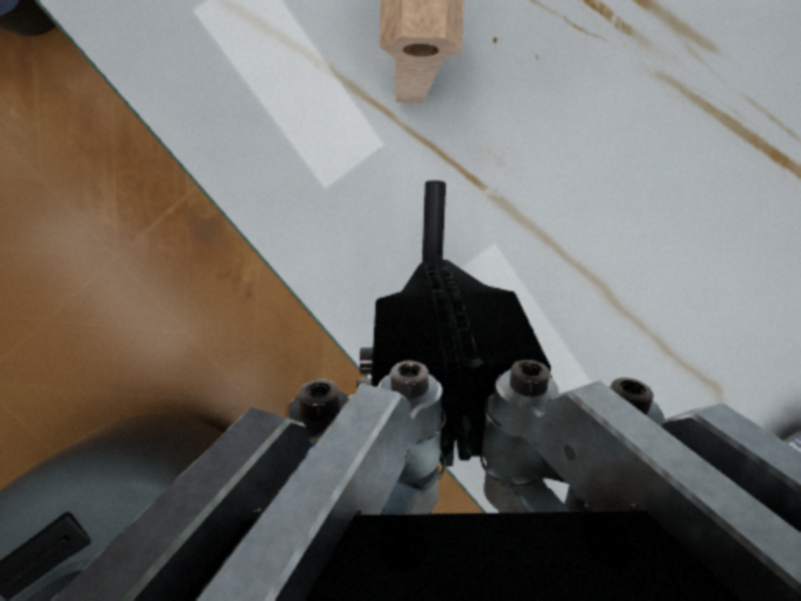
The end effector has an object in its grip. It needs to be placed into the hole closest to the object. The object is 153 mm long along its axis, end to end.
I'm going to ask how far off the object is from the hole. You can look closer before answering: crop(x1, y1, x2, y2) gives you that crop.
crop(340, 0, 640, 300)
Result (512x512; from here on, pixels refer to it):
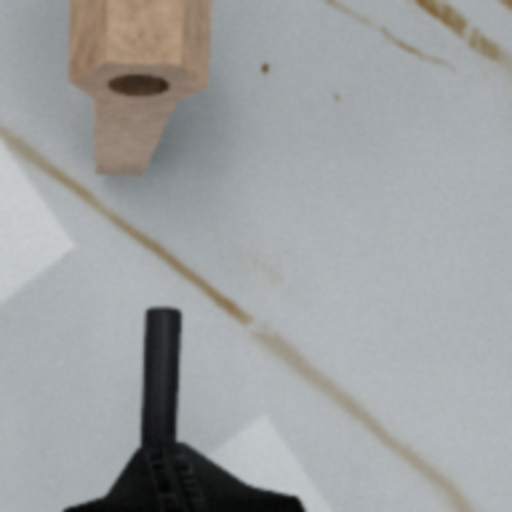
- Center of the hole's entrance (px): (138, 85)
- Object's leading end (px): (163, 308)
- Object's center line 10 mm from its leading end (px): (160, 373)
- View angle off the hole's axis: 72°
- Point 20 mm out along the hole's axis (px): (134, 222)
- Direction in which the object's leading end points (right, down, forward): [0.03, -0.98, -0.19]
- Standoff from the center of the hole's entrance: 33.3 mm
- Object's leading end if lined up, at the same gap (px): (131, 308)
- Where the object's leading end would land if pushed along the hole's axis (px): (172, 78)

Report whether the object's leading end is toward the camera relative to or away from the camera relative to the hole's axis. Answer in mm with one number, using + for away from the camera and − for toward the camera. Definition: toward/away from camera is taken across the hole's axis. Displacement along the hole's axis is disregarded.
-3.4
